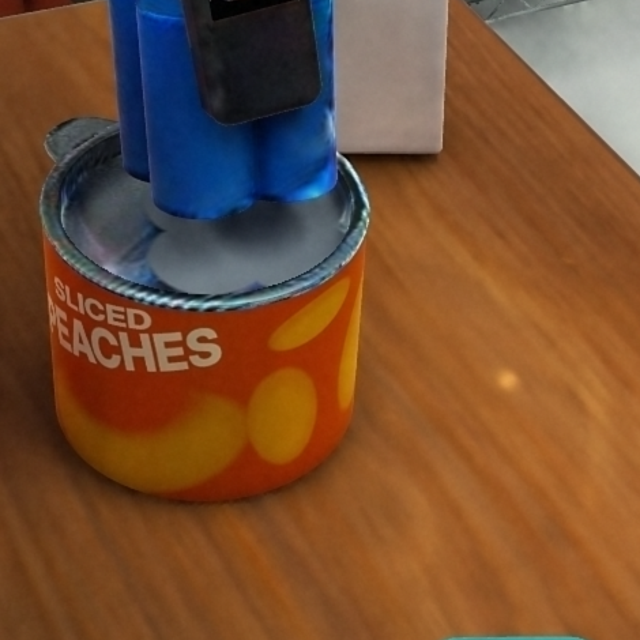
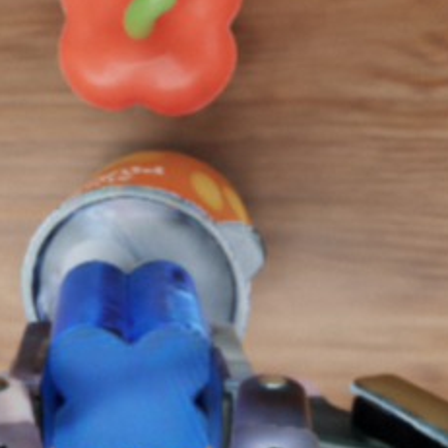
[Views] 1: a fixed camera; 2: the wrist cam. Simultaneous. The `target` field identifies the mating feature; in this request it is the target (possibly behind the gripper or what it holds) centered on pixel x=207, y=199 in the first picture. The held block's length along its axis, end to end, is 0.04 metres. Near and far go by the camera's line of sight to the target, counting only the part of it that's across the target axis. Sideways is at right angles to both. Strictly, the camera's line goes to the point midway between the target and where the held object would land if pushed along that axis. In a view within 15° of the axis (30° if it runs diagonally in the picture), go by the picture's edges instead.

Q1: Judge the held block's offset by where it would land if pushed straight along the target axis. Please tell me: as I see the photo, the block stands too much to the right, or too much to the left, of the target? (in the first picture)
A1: Too much to the right
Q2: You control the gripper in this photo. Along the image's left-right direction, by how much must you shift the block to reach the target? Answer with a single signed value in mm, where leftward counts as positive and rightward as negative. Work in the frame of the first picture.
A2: +4.3 mm
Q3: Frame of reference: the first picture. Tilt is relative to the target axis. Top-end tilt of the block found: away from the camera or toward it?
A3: The top end is tilted 11° away from the camera.
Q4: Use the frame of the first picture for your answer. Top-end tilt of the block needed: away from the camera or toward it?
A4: The top end needs tilting 11° toward the camera.
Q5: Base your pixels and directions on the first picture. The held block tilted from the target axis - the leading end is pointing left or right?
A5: right
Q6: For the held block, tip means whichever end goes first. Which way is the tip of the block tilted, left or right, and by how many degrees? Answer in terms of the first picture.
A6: Right, 4 degrees
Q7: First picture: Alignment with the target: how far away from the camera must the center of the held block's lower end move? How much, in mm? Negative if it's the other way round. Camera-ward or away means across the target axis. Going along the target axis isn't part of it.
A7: -1.7
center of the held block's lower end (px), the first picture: (229, 172)
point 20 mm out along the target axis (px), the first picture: (207, 116)
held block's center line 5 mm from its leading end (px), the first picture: (228, 149)
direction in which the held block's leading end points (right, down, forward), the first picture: [-0.03, 0.86, 0.51]
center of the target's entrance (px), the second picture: (130, 299)
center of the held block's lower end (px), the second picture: (126, 322)
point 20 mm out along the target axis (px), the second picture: (116, 329)
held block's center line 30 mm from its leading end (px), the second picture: (128, 378)
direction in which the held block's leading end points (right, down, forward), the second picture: [0.02, -0.38, 0.92]
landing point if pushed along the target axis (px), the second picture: (130, 314)
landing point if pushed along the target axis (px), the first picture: (229, 195)
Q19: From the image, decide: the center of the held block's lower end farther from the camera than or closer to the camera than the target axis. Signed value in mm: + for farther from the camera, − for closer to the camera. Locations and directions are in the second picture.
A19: 4.3
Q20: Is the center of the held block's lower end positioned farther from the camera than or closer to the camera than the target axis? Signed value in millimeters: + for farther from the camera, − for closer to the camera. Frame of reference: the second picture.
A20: 4.3
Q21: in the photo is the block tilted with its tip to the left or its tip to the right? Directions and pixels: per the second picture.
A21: left
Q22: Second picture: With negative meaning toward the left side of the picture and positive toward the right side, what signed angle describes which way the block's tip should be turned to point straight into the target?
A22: +11°
